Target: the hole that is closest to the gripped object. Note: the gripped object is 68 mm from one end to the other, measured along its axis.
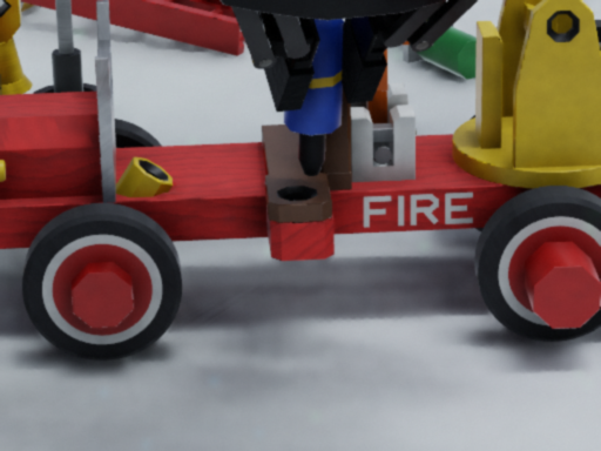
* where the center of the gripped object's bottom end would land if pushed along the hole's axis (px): (311, 187)
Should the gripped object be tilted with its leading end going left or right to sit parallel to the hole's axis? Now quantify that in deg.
right, 2°
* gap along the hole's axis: 4.4 mm
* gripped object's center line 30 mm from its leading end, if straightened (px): (309, 79)
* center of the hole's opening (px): (297, 193)
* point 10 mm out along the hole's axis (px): (296, 162)
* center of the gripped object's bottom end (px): (311, 173)
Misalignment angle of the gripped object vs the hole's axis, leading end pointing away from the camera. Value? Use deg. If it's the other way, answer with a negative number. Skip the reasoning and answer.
+3
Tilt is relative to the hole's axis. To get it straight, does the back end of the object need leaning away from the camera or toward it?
Away from the camera
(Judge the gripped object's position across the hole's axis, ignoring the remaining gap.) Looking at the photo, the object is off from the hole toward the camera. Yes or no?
No
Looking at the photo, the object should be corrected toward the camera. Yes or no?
Yes
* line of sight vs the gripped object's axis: 66°
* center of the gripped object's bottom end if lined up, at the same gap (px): (296, 179)
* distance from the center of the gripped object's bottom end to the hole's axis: 6.6 mm
